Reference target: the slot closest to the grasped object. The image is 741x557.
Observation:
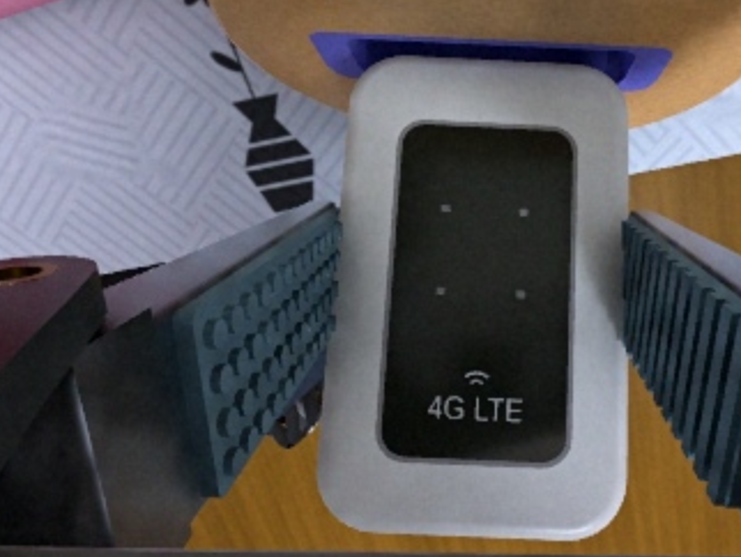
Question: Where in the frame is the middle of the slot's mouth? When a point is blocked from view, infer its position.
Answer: [491, 64]
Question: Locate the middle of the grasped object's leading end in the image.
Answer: [491, 74]
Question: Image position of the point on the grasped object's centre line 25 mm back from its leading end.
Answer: [486, 185]
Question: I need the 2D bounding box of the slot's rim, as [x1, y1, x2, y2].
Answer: [349, 38, 631, 86]
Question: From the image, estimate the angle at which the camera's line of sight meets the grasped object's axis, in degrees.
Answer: 59
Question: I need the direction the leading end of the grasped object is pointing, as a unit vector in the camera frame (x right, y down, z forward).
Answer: [0.04, -0.99, 0.16]
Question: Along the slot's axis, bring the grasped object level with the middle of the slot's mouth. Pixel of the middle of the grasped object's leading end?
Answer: [492, 64]
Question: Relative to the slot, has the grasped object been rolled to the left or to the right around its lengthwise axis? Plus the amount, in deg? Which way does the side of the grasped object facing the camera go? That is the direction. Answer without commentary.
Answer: 1° right
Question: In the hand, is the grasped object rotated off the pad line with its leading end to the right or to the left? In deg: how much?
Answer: 1° right
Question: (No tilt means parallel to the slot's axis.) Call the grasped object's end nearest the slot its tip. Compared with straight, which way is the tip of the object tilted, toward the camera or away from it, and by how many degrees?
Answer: Away from the camera, 7°
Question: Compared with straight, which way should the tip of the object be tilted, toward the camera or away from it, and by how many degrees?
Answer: Toward the camera, 7°
